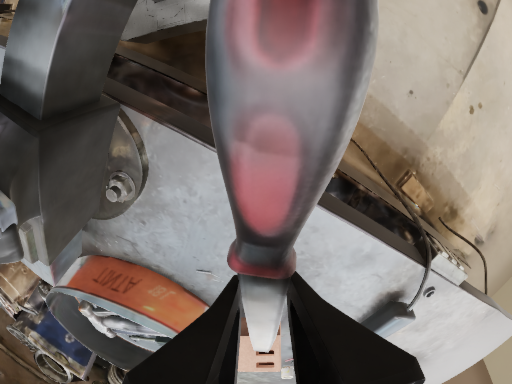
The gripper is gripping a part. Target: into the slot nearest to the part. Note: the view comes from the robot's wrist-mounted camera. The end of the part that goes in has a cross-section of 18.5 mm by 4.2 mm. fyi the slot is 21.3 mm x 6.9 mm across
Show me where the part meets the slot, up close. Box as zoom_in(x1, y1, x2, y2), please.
zoom_in(210, 284, 310, 384)
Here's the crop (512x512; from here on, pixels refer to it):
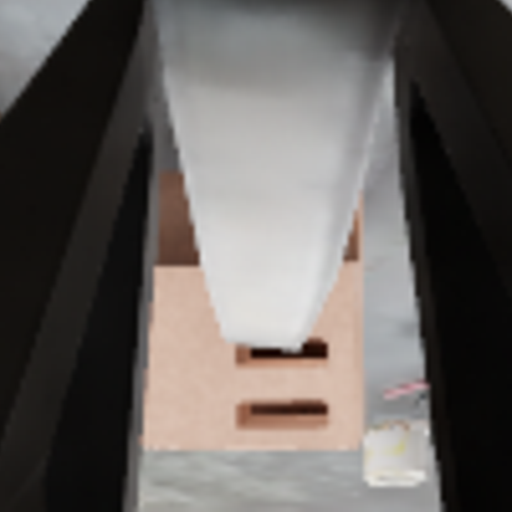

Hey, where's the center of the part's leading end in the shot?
(263, 339)

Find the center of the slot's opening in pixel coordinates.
(281, 353)

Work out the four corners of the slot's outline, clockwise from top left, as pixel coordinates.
(235, 340), (327, 338), (328, 366), (236, 367)

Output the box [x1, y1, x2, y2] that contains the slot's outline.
[235, 338, 328, 367]

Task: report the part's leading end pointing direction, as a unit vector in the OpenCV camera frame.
[0.01, 0.75, 0.66]

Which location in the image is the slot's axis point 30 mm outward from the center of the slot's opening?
(267, 363)

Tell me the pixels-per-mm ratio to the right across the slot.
4.3

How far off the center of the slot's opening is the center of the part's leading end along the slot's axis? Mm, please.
Unclear from nearly end-on: roughly 7 to 39 mm. A look from the side would help.

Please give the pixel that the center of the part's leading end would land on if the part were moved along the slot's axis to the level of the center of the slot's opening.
(270, 335)

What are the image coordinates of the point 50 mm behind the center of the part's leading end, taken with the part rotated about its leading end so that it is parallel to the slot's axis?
(232, 353)

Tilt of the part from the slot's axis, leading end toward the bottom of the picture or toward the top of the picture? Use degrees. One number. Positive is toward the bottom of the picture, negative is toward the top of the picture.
13

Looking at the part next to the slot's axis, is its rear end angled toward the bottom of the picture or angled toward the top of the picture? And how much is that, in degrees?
up, 13°

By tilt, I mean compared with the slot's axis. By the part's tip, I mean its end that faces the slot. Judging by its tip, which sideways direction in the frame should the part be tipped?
Right

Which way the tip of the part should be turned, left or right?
It should be turned to the right.

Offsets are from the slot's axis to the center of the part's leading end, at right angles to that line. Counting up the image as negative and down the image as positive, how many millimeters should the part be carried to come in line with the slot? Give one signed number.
+4.6 mm

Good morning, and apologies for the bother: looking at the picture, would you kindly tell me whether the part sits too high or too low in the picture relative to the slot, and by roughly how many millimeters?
Too high, by 4.6 mm
